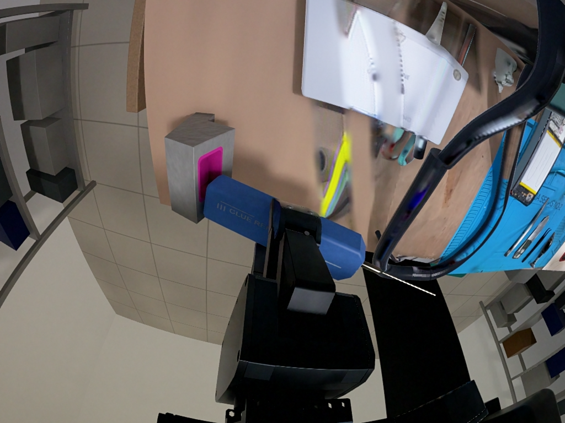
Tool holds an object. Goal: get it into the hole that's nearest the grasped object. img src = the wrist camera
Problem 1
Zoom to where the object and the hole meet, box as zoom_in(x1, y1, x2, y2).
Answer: zoom_in(160, 120, 360, 320)
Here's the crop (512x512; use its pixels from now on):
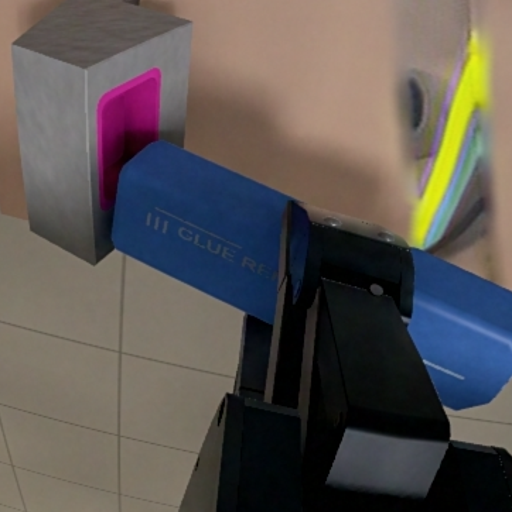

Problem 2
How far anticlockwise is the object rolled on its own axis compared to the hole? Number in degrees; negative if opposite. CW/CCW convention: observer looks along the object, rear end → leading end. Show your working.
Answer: Across its leading end, its midline runs from (126, 228) to (137, 151)
Matched to the hole, that would run from (127, 227) to (136, 151)
So it's rolled about 2° clockwise
Answer: -2

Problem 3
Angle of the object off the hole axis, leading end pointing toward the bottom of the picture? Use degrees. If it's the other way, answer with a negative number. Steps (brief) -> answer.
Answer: Leading end at (131, 191)
50 mm back along its center line: (265, 253)
If it were straight, that would be at (260, 249)
The difference has a component of 3.0 px toward the bottom of the picture
At about 3.19 px/mm, that's 3.0 / 3.19 = 0.9 mm
Its rear end leans asin(0.9 / 50) = 1° that way, so its leading end points toward the top of the picture
Answer: -1

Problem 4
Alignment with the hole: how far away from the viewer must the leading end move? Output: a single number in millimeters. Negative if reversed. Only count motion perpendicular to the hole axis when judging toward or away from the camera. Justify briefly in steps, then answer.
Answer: Leading end at (131, 191), hole at (129, 139)
Gap along the axis ≈ 3.6 mm
Pushed straight in, it lands at (123, 187)
Its miss has a component of 13.2 px away from the viewer
Scale that way ≈ 1.6 px/mm
Offset = 13.2 / 1.6 = 8.2 mm
Answer: -8.2

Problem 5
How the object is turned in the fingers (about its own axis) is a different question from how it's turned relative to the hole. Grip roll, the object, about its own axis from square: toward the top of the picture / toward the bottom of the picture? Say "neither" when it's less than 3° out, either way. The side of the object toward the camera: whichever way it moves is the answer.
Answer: down

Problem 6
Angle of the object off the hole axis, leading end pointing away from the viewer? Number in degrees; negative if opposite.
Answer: -11

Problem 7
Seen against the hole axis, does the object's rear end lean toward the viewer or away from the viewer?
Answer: away

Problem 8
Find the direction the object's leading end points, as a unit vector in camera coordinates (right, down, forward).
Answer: [-0.91, -0.41, 0.06]

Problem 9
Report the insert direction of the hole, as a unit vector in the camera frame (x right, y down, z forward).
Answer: [-0.89, -0.38, 0.25]

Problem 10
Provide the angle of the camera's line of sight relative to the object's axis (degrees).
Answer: 70°

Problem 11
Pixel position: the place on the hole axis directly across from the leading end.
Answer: (138, 143)
